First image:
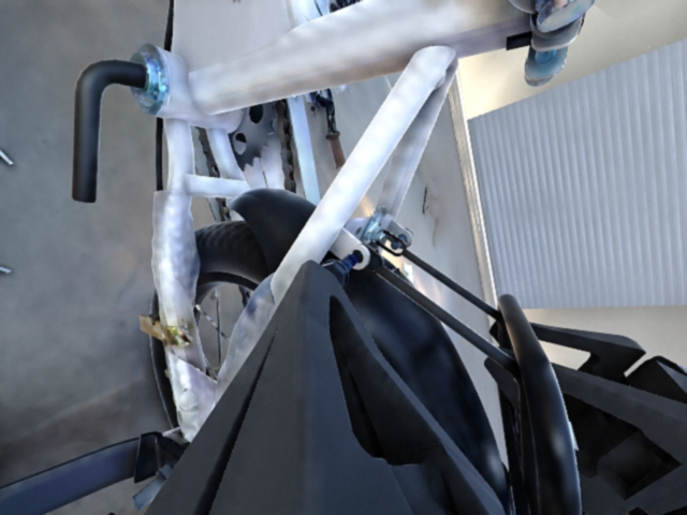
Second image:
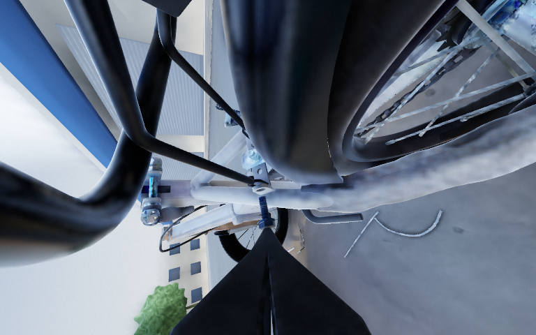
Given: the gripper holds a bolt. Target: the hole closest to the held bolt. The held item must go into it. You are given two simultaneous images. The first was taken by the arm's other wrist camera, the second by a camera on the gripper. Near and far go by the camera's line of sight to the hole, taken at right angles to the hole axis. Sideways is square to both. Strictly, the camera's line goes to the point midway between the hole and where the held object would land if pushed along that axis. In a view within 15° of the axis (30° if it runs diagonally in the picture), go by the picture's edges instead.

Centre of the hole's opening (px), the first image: [356, 257]
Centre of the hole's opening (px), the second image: [260, 190]
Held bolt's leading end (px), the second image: [262, 197]
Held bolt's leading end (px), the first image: [351, 260]
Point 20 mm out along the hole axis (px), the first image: [334, 266]
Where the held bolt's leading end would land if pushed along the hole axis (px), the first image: [357, 257]
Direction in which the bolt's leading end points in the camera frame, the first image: [0.40, -0.30, 0.87]
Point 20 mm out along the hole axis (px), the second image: [266, 216]
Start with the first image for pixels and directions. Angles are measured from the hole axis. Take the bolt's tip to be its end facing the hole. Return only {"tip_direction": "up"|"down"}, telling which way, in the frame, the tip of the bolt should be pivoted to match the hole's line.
{"tip_direction": "down"}
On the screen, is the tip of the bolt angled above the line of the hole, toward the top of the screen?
Yes
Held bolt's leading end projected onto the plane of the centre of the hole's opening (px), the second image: [260, 189]
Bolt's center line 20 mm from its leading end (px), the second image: [267, 225]
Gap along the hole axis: 6.3 mm
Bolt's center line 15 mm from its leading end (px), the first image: [337, 271]
